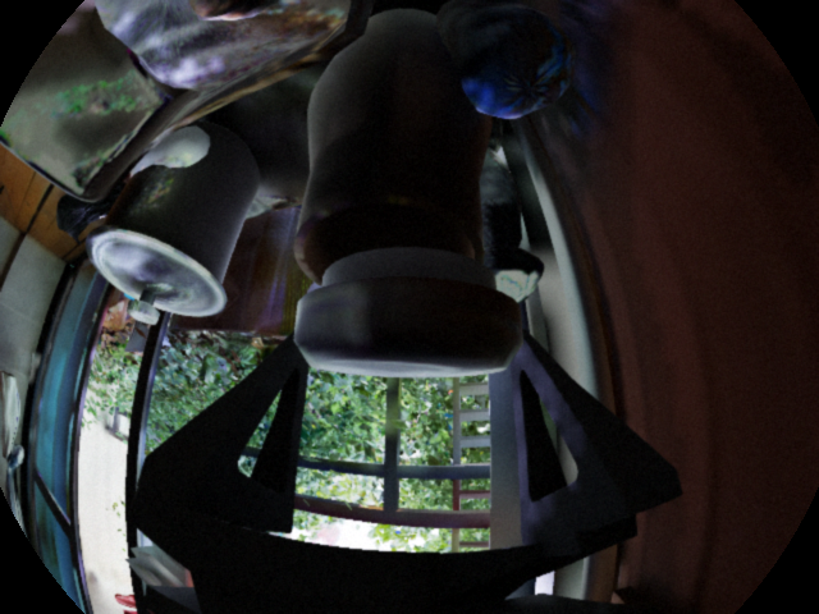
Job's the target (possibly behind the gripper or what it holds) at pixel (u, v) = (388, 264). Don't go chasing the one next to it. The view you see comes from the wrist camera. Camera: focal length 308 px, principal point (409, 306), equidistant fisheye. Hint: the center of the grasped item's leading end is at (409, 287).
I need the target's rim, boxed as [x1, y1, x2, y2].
[303, 203, 474, 302]
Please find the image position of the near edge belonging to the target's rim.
(388, 203)
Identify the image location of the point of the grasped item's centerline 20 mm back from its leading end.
(408, 338)
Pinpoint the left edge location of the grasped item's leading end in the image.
(324, 285)
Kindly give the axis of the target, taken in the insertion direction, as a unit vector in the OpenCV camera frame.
[0.02, -0.90, 0.43]
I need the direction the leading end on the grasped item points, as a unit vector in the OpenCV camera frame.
[0.02, -0.96, 0.29]
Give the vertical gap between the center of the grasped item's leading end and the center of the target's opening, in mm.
13
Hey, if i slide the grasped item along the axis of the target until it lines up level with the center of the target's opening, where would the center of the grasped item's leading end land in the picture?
(409, 258)
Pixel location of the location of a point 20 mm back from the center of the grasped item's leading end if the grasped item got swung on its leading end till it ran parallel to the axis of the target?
(408, 336)
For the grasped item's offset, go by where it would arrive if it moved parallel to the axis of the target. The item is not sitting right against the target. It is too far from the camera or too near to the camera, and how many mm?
Too near to the camera, by 5 mm.
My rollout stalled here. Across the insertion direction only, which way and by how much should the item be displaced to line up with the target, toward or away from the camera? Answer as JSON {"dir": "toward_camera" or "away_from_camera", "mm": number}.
{"dir": "away_from_camera", "mm": 5}
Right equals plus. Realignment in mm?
-9 mm
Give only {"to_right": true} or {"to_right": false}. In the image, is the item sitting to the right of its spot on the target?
{"to_right": true}
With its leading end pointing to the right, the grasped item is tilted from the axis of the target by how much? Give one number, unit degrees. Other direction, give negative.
-1
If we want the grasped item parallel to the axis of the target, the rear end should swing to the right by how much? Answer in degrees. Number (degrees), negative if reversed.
-1
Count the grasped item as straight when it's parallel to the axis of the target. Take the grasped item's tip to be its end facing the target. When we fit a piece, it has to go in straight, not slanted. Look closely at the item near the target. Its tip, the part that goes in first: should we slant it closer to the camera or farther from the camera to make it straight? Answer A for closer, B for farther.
B
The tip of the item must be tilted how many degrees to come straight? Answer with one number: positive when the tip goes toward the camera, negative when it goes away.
-9°
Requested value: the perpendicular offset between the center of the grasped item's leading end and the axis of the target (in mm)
10
